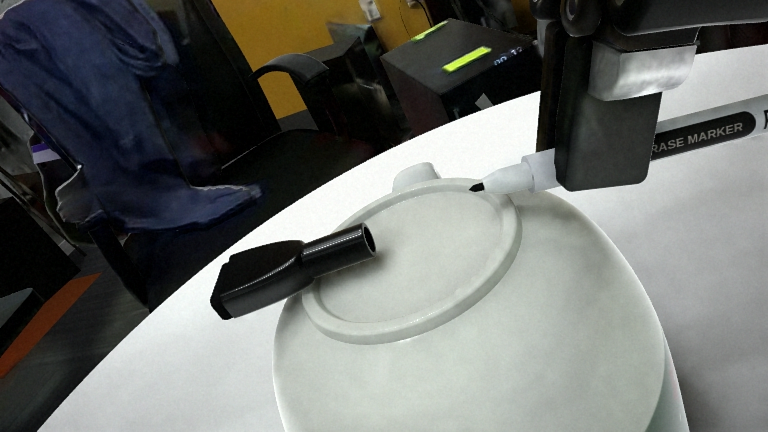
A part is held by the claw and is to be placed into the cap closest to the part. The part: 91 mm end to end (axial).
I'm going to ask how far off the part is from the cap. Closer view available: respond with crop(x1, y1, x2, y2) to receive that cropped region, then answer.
crop(330, 30, 610, 310)
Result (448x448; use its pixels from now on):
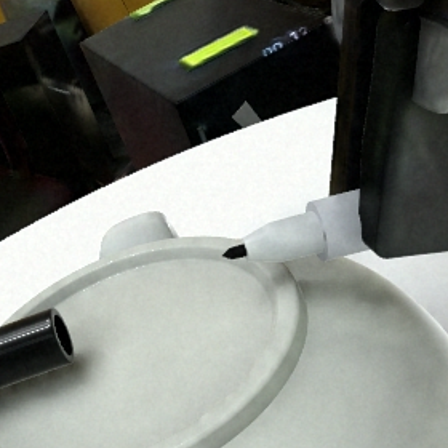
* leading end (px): (221,256)
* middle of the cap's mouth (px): (63,335)
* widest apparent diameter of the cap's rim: 43 px
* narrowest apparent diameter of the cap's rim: 11 px
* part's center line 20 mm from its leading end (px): (340,225)
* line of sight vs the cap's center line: 75.6 degrees
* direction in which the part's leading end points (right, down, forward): [-0.97, 0.25, 0.00]
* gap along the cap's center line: 29.7 mm
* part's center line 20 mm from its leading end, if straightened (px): (341,212)
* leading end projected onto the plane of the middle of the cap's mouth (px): (55,316)
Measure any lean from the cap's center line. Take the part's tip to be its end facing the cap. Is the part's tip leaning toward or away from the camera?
It's leaning toward the camera.
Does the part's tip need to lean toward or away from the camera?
It needs to lean away from the camera.
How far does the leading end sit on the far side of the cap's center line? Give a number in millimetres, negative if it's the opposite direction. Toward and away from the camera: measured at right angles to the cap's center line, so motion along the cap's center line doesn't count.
-0.5
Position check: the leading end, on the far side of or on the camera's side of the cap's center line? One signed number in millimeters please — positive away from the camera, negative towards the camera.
-0.5
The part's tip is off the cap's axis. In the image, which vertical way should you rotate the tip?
Down
